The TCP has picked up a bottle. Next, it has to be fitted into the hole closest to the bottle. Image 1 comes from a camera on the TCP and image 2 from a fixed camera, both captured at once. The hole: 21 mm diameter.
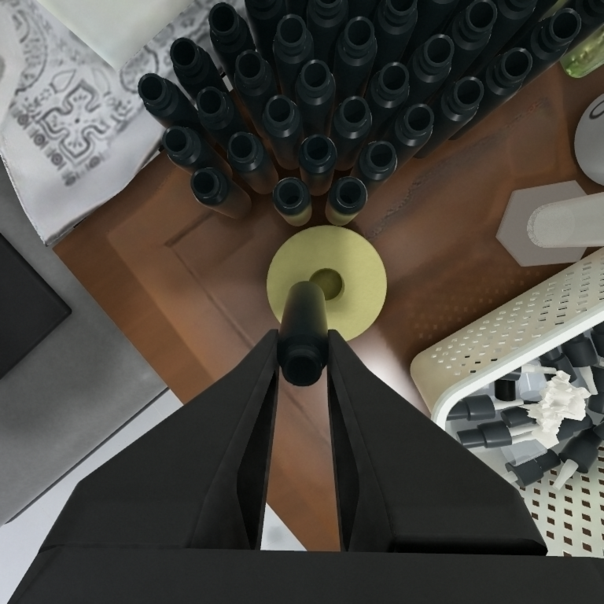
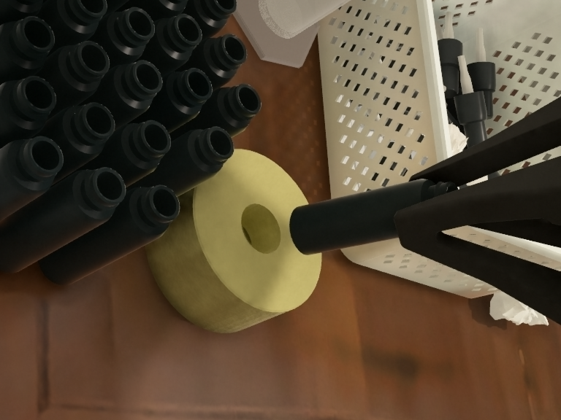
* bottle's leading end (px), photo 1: (305, 298)
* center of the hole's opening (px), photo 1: (326, 286)
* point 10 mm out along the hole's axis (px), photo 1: (326, 288)
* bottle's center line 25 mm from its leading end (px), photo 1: (304, 319)
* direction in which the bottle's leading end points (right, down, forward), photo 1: [0.03, -0.36, 0.93]
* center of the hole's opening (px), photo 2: (261, 228)
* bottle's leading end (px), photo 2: (302, 231)
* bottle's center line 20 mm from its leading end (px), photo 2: (347, 221)
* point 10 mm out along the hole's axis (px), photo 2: (278, 220)
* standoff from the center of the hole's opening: 25.9 mm
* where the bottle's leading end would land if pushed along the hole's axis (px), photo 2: (256, 252)
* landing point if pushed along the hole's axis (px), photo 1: (307, 292)
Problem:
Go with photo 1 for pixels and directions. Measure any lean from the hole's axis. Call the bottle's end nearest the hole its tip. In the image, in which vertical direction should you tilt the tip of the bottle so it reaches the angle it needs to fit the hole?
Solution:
Down
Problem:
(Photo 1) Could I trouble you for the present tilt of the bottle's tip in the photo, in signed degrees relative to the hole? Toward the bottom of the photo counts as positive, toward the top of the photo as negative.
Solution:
-13°
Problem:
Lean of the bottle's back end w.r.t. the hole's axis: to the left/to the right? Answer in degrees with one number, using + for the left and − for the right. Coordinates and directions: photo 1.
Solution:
-1
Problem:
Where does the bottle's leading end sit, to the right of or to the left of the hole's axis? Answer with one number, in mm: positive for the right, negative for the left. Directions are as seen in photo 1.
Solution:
-11.0
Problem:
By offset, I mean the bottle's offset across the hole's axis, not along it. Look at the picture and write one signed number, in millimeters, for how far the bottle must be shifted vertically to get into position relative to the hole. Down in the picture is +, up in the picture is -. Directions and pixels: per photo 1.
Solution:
-3.2 mm
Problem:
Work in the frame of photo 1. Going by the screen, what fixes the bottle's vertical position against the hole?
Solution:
Bring it higher
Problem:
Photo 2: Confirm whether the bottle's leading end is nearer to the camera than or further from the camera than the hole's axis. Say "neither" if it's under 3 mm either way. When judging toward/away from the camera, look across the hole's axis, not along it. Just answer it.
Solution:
nearer
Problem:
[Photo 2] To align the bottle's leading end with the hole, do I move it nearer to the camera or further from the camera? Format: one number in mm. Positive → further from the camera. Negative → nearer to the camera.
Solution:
8.5
